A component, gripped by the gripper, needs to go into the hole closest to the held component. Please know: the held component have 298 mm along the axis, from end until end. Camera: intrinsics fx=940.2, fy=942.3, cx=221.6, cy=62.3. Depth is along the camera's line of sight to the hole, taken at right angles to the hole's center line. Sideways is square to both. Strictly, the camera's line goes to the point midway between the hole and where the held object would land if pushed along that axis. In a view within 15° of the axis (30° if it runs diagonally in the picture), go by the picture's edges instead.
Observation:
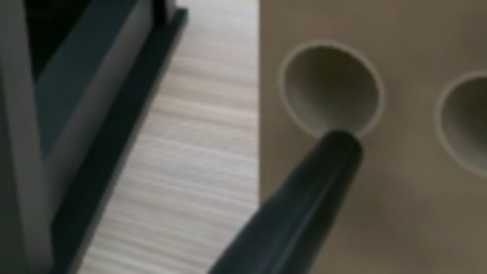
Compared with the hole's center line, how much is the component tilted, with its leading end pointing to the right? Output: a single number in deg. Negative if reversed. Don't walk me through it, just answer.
0

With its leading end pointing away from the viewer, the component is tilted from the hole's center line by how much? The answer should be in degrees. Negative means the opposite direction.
0

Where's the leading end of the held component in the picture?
(344, 145)

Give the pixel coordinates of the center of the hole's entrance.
(330, 92)

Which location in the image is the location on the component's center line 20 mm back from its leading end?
(297, 219)

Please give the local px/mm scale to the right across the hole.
6.4

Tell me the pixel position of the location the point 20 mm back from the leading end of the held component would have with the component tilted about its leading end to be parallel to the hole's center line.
(298, 219)

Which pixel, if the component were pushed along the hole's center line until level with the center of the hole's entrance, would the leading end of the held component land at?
(357, 125)
